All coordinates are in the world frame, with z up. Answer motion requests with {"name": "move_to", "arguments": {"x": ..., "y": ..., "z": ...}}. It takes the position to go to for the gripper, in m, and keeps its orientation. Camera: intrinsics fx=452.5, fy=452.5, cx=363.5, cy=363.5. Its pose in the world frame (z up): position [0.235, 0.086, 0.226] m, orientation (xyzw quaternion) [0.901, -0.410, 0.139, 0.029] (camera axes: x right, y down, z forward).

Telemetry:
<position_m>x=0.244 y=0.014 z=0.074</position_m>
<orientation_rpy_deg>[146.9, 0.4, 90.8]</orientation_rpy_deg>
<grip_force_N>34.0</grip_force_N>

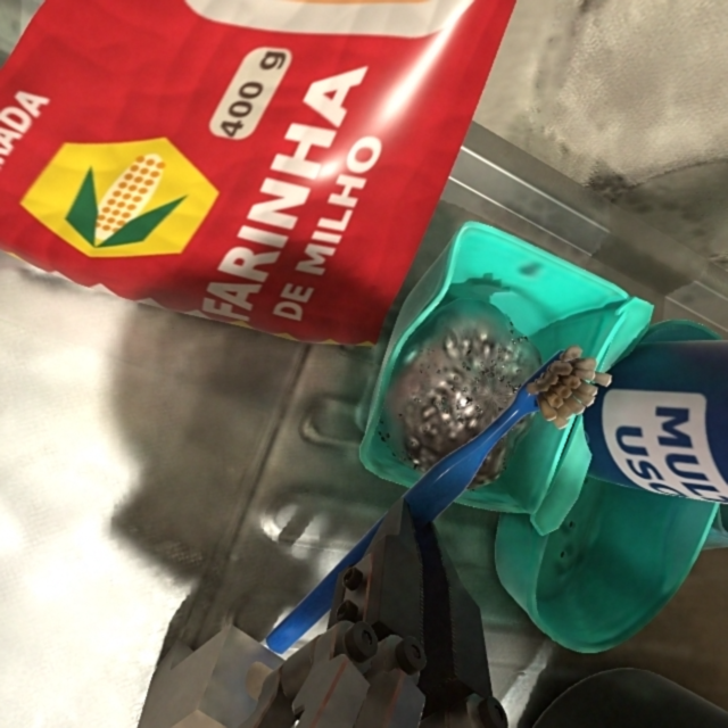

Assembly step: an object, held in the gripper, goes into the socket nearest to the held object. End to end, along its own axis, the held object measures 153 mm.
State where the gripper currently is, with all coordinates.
x=0.244 y=0.014 z=0.074

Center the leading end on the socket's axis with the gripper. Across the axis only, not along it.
{"name": "move_to", "arguments": {"x": 0.237, "y": 0.012, "z": 0.084}}

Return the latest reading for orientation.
[146.9, 0.4, 90.8]
